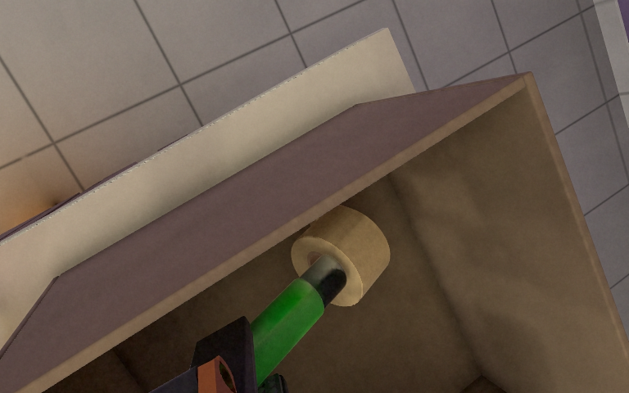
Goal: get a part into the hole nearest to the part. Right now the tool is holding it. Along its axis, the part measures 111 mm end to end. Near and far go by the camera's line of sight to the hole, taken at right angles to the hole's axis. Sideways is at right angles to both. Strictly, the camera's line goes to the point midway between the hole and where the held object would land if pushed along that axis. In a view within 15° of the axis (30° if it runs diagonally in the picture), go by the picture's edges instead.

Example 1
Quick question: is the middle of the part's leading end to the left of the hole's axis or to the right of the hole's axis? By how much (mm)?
Right, 2.5 mm
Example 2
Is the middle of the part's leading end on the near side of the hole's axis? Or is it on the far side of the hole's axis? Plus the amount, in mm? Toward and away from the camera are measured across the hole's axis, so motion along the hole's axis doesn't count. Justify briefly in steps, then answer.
Leading end at (335, 268), hole at (324, 272)
Gap along the axis ≈ 2.1 mm
Pushed straight in, it lands at (337, 266)
Its miss has a component of 13.7 px to the near side
Scale that way ≈ 1.17 px/mm
Offset = 13.7 / 1.17 = 11.7 mm
Answer: Near side, 11.7 mm
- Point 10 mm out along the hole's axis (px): (313, 285)
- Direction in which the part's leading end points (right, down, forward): [0.60, -0.50, 0.62]
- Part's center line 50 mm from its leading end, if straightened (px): (267, 343)
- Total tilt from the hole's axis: 1 deg
